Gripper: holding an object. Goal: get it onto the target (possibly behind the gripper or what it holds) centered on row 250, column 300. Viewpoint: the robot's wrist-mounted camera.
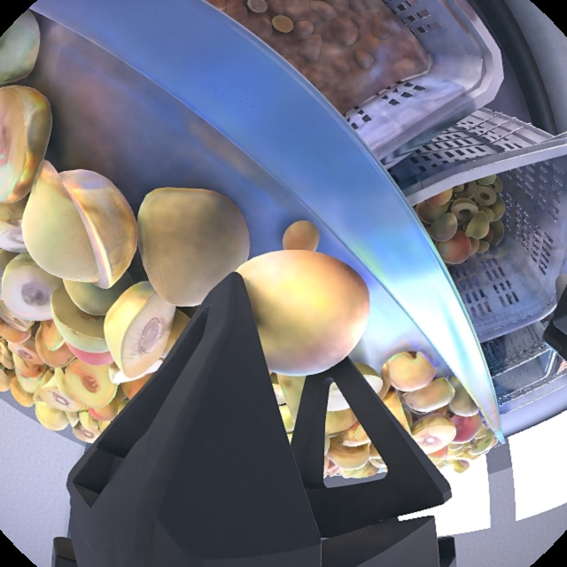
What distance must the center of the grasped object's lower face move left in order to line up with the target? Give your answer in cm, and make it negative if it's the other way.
-0.02
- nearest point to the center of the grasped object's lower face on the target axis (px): (296, 307)
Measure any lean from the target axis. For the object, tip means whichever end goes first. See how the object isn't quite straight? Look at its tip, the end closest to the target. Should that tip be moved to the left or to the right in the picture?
Right
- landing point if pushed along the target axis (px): (299, 250)
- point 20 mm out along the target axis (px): (298, 280)
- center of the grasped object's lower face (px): (296, 307)
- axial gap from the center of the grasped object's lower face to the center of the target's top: 3.41 cm
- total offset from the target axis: 0.02 cm
